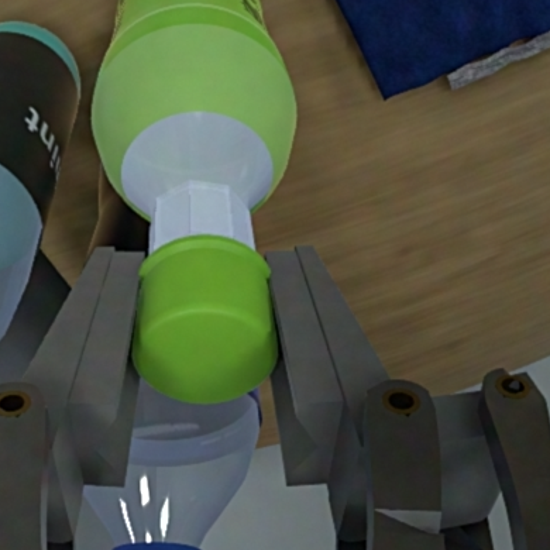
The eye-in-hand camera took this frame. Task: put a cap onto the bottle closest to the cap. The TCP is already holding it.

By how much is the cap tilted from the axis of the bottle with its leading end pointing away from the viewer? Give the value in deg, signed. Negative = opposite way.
+10

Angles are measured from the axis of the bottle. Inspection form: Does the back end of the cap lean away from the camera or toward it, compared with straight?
The back end leans 10° toward the camera.

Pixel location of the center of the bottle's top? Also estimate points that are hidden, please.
(201, 270)

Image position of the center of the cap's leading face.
(204, 293)

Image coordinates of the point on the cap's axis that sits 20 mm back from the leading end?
(205, 353)

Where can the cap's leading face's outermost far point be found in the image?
(206, 343)

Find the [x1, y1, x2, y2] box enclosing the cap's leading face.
[134, 234, 274, 343]

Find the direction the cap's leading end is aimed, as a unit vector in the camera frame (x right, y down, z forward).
[0.02, -0.43, 0.90]

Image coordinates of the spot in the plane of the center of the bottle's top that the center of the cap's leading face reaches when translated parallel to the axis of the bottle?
(203, 269)

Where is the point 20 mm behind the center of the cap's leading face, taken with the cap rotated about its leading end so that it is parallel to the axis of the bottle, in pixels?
(207, 363)
